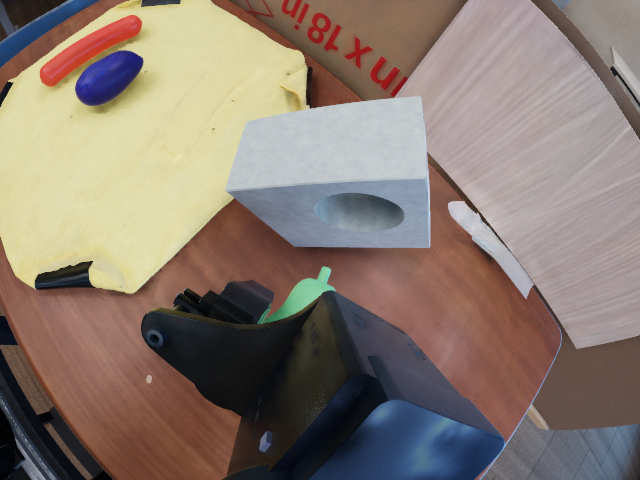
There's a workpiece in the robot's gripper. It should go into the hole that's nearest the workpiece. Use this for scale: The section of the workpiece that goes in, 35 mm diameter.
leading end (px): [327, 267]
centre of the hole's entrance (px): [359, 214]
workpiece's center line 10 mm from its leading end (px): [318, 289]
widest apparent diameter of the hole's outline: 90 px
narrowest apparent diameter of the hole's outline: 38 px
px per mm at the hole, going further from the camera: 0.9
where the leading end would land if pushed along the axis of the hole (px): [333, 216]
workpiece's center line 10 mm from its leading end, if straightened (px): [324, 290]
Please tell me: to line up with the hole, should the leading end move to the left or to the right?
right
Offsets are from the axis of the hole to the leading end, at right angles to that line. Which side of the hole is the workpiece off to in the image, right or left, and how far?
Left, 11 mm
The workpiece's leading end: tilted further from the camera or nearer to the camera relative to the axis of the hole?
nearer
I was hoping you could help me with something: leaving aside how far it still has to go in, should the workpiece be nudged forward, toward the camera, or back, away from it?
forward
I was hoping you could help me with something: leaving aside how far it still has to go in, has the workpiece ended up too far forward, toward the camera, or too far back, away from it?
back
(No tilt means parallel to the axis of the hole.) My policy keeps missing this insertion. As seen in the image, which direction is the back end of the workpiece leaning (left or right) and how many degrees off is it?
Left, 14 degrees
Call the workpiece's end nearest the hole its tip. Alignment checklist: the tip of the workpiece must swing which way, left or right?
left
